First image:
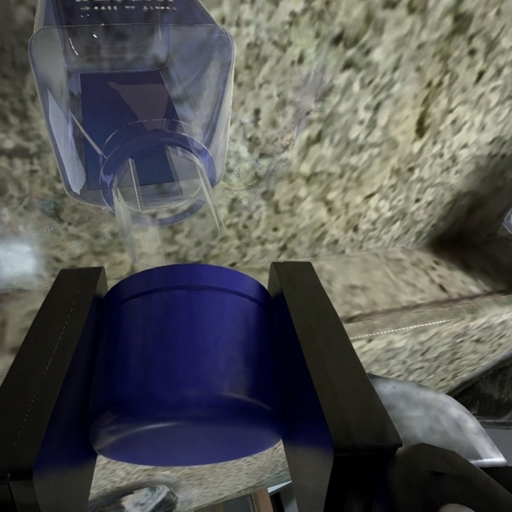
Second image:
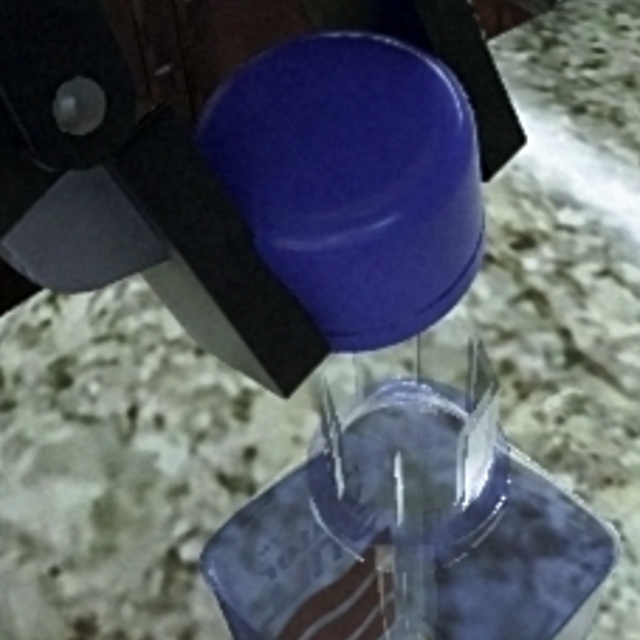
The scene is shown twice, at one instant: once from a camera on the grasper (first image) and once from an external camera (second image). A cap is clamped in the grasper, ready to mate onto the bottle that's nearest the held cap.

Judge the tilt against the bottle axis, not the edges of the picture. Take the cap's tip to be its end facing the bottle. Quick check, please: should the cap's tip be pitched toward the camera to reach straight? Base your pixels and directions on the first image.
No

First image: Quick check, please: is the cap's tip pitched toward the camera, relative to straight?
Yes

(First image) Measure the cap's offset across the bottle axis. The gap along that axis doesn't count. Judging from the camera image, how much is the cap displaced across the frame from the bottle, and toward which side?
1.6 mm toward the left

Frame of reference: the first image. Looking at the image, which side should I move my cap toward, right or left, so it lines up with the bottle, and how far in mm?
Right, 1.6 mm

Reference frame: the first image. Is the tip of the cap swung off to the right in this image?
Yes.

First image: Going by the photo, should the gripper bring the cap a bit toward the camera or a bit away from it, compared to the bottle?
A bit away from the camera, 6.0 mm.

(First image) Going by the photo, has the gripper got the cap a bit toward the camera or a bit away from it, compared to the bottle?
A bit toward the camera, 6.0 mm.

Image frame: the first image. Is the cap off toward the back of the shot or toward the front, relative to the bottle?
Toward the front
